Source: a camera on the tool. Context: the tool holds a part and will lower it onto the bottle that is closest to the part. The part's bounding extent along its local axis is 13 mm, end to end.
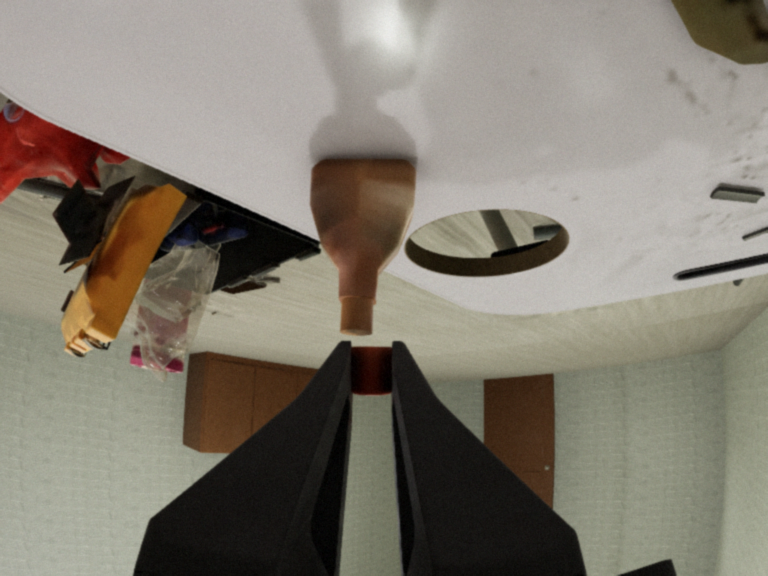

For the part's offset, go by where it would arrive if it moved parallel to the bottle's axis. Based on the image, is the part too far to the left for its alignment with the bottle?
No
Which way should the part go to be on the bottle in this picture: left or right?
left
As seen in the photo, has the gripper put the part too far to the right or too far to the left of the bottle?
It has put it too far to the right.
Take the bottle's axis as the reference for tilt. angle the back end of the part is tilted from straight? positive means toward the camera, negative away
-8°
